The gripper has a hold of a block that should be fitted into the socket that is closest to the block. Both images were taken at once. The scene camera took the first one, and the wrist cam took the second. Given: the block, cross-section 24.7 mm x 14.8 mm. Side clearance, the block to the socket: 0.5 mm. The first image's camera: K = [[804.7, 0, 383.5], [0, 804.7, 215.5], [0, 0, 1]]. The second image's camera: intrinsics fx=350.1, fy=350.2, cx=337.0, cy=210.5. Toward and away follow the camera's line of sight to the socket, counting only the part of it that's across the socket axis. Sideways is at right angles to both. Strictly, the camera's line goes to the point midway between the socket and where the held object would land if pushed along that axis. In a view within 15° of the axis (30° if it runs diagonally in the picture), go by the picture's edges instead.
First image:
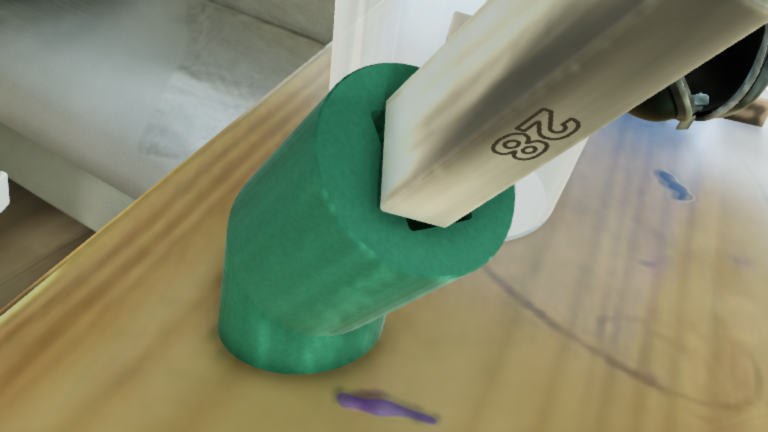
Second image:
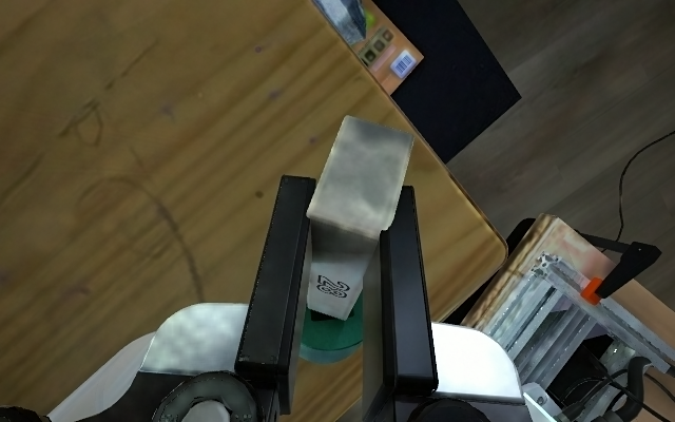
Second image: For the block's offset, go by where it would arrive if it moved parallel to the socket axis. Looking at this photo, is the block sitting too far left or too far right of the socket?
It's sitting too far right.

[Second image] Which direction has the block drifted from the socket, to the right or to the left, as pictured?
It has drifted to the right.

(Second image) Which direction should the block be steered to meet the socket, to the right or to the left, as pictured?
It should be steered to the left.

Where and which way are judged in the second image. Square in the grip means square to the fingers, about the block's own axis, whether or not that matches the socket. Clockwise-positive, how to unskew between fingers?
-12°

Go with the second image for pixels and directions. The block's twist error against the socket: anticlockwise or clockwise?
The twist error is clockwise.

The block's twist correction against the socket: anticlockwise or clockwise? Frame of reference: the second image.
The twist correction is anticlockwise.

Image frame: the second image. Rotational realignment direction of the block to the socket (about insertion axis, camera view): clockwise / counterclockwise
counterclockwise

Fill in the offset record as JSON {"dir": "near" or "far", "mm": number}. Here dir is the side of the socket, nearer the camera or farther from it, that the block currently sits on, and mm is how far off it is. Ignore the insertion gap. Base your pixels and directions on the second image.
{"dir": "far", "mm": 0.7}
